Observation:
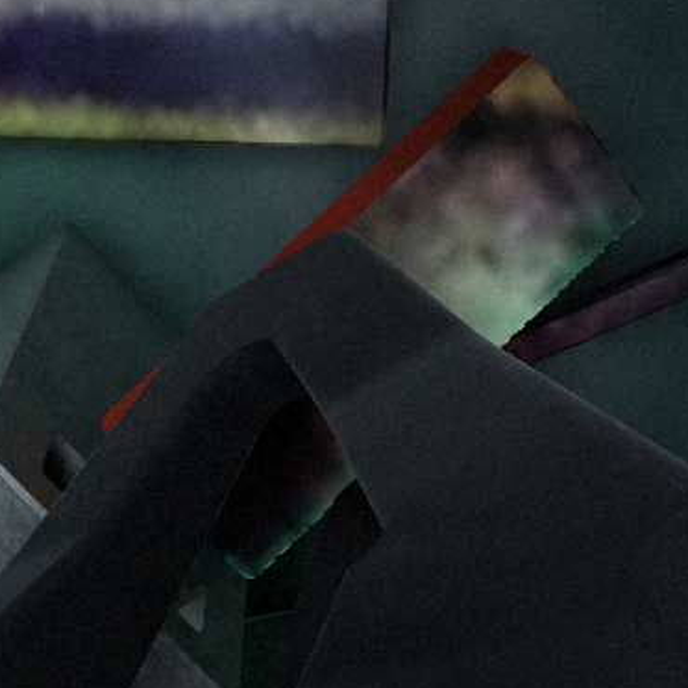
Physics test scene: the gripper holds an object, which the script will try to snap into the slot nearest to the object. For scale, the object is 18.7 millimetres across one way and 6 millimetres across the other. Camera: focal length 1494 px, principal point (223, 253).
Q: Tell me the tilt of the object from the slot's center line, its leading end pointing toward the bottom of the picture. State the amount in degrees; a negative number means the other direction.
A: 7
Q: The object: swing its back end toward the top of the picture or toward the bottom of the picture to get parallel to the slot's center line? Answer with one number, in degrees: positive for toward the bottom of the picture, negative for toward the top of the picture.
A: 7
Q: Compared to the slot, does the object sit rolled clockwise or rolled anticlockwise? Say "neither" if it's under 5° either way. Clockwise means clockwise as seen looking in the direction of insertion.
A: Anticlockwise
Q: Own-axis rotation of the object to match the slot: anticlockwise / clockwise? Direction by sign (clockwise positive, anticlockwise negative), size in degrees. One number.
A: 10
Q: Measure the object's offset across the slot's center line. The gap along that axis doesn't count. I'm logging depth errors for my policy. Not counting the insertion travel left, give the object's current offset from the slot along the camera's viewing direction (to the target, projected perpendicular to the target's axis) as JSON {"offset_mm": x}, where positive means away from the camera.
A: {"offset_mm": 3.3}
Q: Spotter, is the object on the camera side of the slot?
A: No
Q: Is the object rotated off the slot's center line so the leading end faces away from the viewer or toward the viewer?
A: Toward
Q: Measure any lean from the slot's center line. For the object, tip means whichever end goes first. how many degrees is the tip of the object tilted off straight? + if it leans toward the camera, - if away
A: +17°
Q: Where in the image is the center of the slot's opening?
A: (127, 531)
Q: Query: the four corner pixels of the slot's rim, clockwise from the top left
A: (54, 428), (206, 587), (201, 635), (40, 470)
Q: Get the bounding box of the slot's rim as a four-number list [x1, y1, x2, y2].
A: [40, 428, 206, 635]
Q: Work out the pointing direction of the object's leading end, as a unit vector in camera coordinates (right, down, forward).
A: [-0.73, 0.68, -0.03]
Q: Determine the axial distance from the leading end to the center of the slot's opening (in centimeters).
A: 0.34
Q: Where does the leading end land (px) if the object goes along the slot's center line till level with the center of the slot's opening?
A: (143, 526)
